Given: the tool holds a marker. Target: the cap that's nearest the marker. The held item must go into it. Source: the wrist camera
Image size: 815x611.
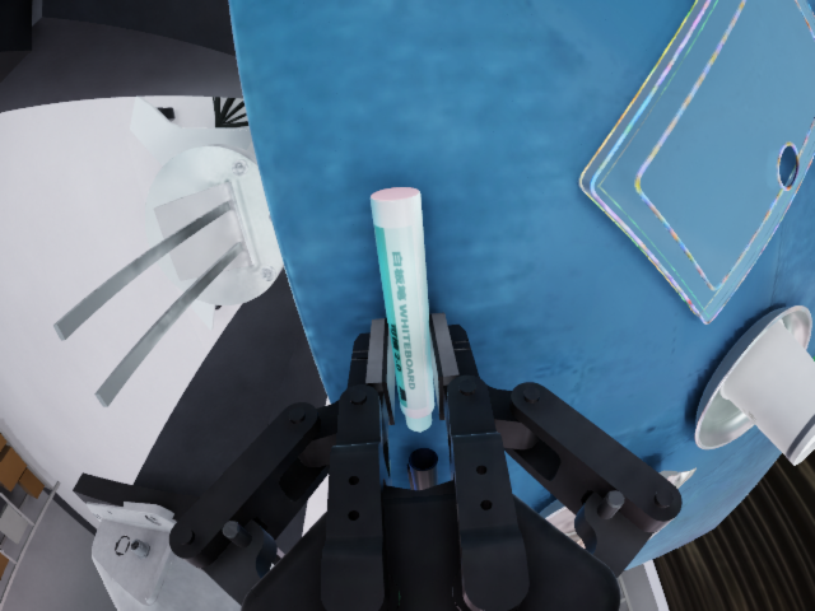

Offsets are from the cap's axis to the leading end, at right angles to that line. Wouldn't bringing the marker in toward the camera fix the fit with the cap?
Yes
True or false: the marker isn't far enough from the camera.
False
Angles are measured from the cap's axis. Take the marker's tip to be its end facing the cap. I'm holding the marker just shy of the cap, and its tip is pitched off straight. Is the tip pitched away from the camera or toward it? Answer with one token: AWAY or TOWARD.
AWAY
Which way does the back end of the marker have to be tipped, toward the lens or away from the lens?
Away from the lens
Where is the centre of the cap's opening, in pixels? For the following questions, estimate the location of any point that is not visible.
(423, 459)
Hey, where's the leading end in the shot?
(420, 430)
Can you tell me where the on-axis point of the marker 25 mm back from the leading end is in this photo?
(416, 398)
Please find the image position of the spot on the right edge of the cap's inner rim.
(435, 457)
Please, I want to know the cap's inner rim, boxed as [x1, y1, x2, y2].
[410, 449, 435, 469]
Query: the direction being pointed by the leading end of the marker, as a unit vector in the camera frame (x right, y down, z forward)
[0.09, 0.83, 0.54]
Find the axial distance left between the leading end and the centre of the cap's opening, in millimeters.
23
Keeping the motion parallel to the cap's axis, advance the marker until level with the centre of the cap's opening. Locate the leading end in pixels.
(423, 456)
